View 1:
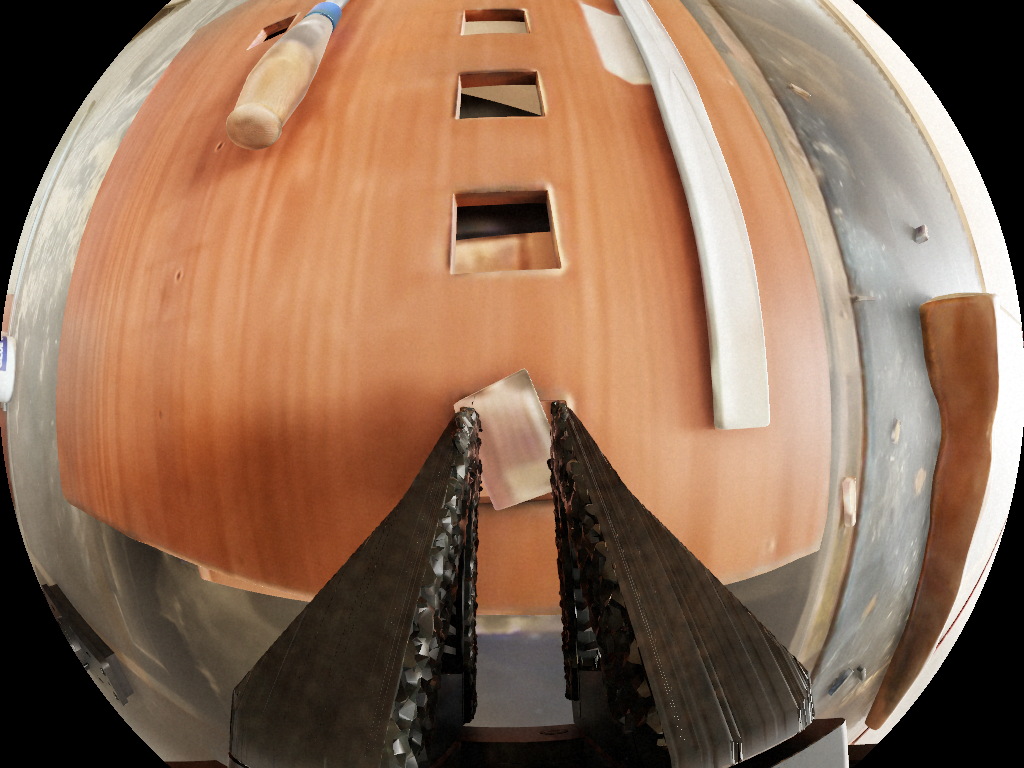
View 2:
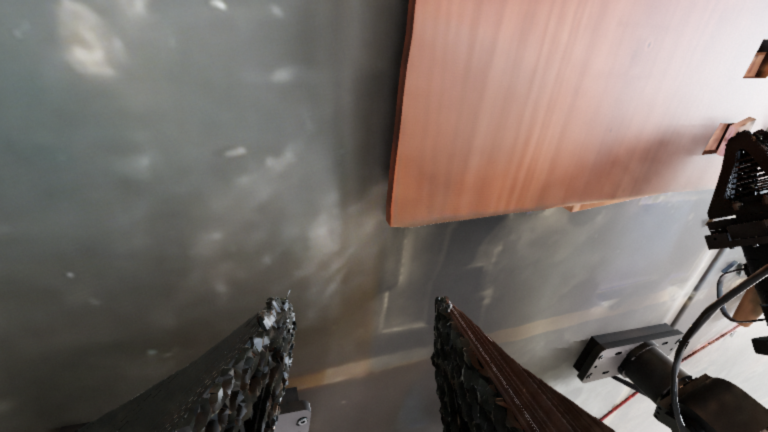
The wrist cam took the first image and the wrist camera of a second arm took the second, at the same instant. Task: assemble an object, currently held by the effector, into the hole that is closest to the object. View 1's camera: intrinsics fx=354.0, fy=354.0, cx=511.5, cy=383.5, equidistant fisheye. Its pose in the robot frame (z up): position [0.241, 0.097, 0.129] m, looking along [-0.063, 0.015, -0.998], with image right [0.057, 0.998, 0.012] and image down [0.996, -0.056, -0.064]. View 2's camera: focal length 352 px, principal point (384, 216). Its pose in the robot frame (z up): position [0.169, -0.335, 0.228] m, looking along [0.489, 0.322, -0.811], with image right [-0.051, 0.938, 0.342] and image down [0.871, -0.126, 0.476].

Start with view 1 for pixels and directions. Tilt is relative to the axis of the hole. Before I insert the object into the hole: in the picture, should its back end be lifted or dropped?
Lifted
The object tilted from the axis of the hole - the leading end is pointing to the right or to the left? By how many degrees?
1° right
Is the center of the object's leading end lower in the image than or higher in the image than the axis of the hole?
Higher
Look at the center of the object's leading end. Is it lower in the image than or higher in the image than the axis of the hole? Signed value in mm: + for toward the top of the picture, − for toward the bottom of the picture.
4.5
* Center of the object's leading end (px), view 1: (511, 439)
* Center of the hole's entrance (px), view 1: (511, 452)
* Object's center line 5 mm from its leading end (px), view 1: (510, 443)
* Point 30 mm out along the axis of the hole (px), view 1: (513, 470)
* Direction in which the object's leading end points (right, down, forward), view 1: [0.01, -0.06, 1.00]
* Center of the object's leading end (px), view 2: (731, 136)
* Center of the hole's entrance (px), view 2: (721, 138)
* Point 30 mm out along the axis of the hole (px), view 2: (758, 148)
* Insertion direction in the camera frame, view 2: [-0.34, -0.48, 0.81]
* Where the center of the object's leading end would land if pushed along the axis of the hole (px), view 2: (724, 133)
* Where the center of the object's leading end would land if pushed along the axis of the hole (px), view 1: (510, 437)
